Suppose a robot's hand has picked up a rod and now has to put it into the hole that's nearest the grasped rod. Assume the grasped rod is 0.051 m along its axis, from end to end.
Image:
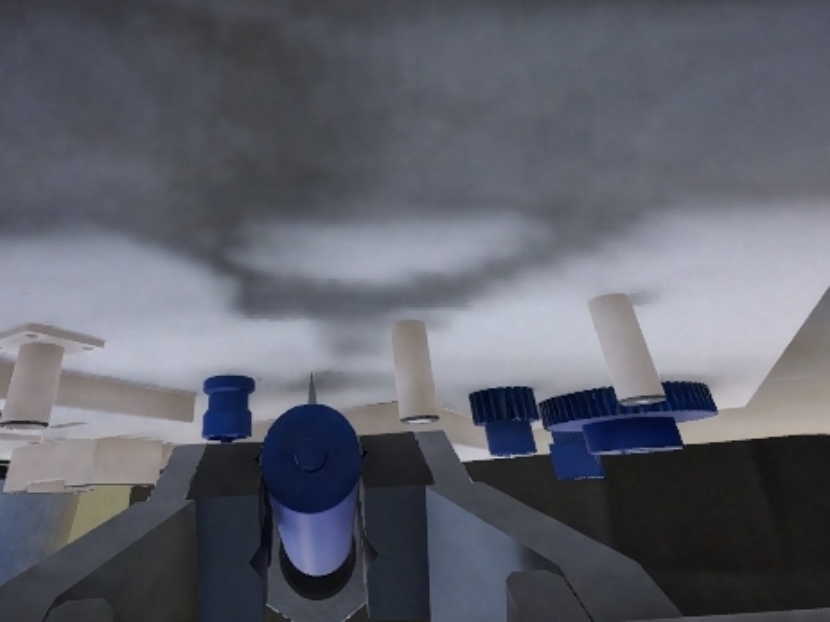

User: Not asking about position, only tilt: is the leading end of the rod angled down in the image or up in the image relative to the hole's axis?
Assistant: Down
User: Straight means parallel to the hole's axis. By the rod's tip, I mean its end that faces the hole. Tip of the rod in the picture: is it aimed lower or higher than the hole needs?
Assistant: lower
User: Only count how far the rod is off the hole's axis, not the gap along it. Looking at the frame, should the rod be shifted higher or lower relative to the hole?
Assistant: Lower
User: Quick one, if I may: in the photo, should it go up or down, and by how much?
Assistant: Down, 4.0 mm
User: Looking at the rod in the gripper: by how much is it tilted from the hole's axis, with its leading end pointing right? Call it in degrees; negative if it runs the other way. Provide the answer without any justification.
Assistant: 1
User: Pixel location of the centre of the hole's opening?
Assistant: [317, 550]
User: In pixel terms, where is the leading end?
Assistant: [317, 532]
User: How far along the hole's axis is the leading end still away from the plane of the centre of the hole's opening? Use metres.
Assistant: Can't tell exactly from nearly end-on: roughly 0.0010 to 0.0170 m. A look from the side would help.
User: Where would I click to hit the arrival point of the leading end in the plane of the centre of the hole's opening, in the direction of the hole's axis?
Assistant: [318, 529]
